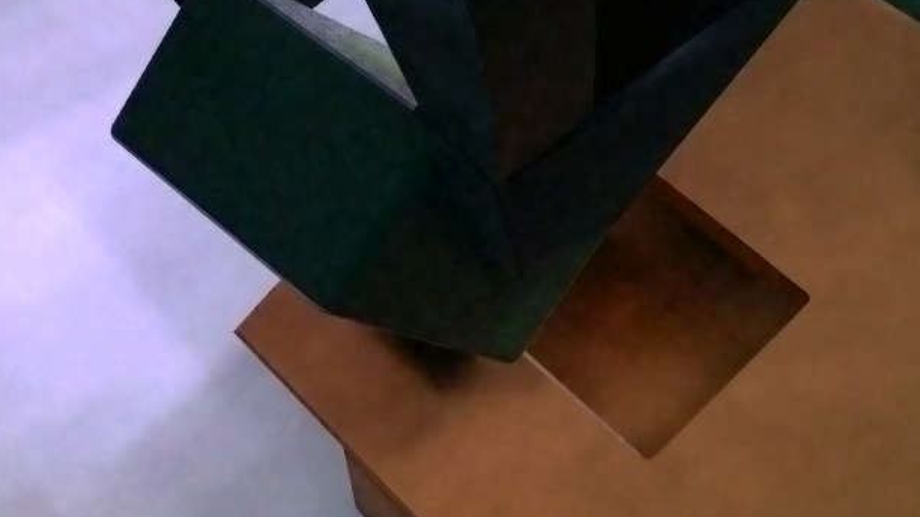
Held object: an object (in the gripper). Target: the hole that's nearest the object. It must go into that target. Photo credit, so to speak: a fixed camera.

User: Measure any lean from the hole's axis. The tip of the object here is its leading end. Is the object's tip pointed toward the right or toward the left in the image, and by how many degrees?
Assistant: Toward the right, 10.7°

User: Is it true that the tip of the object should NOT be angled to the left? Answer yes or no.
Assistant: no

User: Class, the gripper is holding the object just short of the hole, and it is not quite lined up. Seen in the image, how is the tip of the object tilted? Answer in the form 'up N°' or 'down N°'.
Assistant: up 5.4°

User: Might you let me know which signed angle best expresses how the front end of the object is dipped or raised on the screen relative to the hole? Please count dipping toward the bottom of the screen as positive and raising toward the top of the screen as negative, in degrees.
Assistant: -5.4°

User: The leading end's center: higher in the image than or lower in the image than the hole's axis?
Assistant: Higher

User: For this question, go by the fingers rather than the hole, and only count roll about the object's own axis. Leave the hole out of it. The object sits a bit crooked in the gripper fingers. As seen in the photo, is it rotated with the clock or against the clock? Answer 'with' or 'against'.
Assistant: against

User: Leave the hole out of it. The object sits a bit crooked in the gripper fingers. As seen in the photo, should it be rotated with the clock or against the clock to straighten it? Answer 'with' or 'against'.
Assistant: with

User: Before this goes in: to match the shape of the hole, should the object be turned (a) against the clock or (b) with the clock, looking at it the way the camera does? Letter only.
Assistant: b

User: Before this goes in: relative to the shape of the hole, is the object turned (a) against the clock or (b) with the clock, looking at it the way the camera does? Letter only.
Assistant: a

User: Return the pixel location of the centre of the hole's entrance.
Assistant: (594,269)

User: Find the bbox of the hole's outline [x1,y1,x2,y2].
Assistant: [404, 91, 815, 466]

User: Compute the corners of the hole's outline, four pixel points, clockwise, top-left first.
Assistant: (549,91), (815,295), (645,466), (404,247)

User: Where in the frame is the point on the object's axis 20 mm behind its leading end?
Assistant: (352,163)

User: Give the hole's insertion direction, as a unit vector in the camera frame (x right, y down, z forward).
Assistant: [0.59, 0.30, 0.75]

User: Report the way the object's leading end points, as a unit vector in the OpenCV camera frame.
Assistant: [0.73, 0.17, 0.67]

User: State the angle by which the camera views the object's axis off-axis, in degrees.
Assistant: 35.5

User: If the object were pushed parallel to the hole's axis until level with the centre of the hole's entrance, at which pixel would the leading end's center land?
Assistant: (503,245)

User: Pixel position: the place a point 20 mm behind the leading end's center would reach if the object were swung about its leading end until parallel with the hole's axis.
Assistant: (382,136)
